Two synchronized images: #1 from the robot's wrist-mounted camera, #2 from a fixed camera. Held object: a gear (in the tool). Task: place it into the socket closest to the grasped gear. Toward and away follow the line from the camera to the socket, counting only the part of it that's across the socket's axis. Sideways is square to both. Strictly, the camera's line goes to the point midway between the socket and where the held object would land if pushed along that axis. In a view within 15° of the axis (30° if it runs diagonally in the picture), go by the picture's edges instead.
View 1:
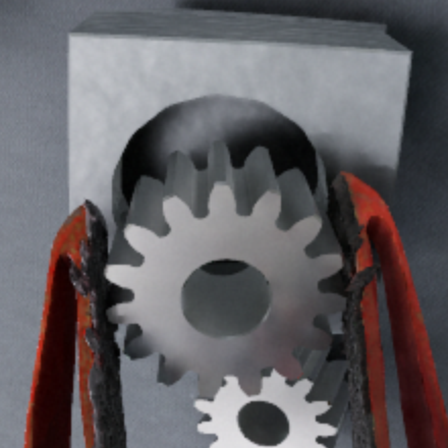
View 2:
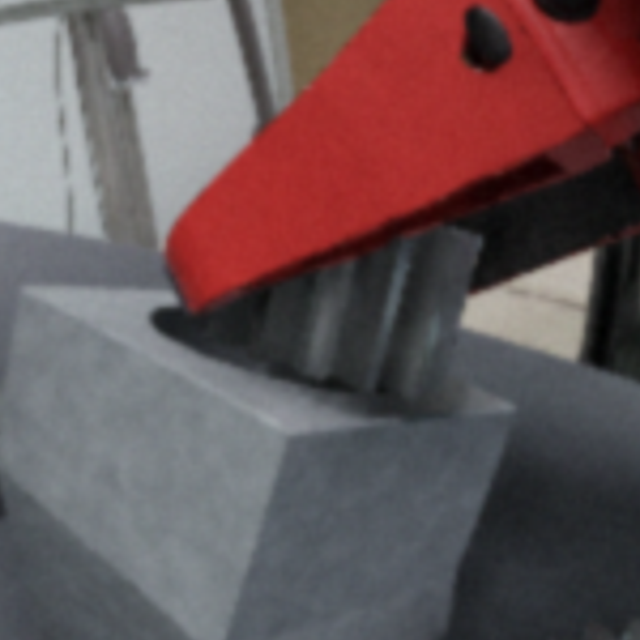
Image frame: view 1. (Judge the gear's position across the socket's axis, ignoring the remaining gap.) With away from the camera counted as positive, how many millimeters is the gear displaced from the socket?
8.1 mm
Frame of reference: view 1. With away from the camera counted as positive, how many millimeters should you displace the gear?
-8.1 mm
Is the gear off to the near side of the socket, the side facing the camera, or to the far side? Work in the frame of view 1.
far
